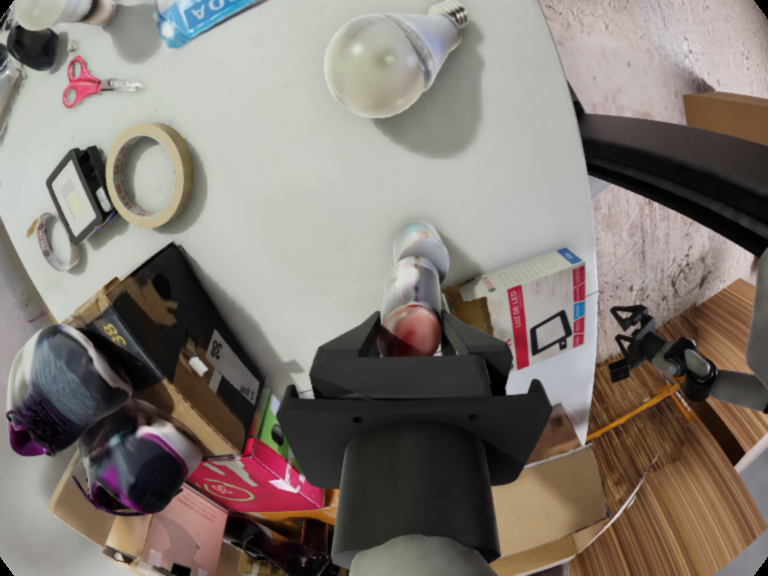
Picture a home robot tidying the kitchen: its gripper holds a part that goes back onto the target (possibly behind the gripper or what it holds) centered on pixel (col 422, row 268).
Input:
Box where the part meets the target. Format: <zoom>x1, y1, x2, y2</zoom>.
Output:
<zoom>340, 220, 520, 400</zoom>
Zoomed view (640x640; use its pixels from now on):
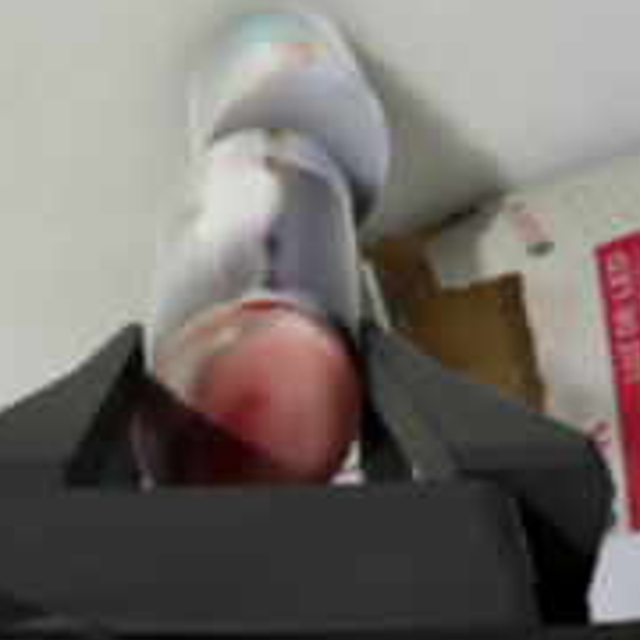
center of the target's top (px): [294, 174]
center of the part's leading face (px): [254, 235]
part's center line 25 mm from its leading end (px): [254, 295]
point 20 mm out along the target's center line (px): [309, 219]
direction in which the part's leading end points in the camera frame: [0.07, -0.46, 0.88]
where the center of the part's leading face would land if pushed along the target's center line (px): [252, 228]
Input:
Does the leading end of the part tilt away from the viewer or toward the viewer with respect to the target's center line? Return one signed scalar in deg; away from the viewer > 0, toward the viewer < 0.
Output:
3
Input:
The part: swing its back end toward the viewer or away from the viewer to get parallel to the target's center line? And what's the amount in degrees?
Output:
3 degrees away
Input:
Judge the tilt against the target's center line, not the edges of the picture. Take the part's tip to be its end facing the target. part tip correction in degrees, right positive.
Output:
-5
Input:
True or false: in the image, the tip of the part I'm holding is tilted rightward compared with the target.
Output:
True
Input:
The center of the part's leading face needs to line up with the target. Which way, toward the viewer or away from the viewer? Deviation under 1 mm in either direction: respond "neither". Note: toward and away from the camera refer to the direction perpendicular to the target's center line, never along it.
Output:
toward
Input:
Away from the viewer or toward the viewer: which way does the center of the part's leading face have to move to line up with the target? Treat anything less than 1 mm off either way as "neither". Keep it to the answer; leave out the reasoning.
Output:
toward
